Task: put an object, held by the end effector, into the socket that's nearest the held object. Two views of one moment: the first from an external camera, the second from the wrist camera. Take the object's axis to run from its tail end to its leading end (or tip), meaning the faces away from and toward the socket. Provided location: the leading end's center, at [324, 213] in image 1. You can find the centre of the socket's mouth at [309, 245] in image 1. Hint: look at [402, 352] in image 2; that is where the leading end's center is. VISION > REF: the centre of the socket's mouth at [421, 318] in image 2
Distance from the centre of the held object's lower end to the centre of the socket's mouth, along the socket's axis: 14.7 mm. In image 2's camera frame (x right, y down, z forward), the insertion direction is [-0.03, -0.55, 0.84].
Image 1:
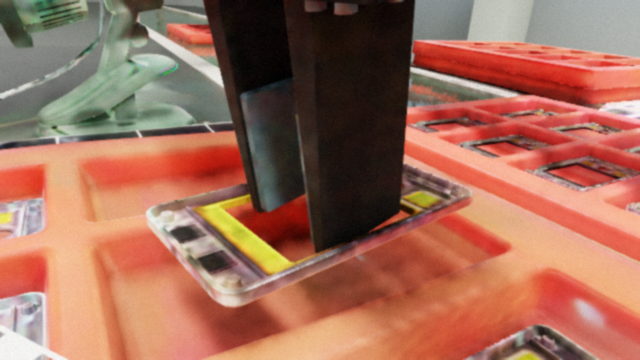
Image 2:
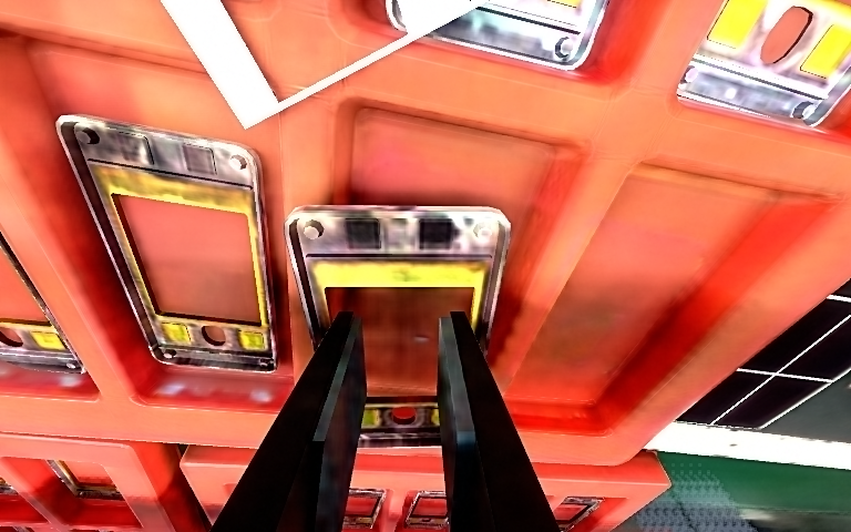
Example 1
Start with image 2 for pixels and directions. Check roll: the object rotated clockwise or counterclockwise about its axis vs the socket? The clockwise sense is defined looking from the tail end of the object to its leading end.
counterclockwise
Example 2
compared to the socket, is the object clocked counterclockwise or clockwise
counterclockwise
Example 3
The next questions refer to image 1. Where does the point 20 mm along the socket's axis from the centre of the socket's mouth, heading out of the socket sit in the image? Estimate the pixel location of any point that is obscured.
[312, 191]
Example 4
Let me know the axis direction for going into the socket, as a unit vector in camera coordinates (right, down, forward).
[-0.05, 0.92, 0.39]
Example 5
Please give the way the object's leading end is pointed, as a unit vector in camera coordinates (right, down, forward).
[-0.06, 0.92, 0.39]
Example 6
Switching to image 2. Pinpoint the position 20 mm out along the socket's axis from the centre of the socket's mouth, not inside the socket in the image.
[423, 366]
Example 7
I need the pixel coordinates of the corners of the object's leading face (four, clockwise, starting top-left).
[285, 202], [509, 204], [467, 434], [341, 436]
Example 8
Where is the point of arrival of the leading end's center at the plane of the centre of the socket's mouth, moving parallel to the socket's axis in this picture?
[404, 318]
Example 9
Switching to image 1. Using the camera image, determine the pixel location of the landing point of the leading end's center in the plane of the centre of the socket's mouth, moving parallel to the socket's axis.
[321, 253]
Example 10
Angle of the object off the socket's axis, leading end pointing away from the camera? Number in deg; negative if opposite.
0
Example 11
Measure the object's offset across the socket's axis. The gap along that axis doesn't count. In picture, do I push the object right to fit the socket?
No
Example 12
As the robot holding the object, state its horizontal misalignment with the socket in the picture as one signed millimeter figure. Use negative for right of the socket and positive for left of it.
-4.1 mm
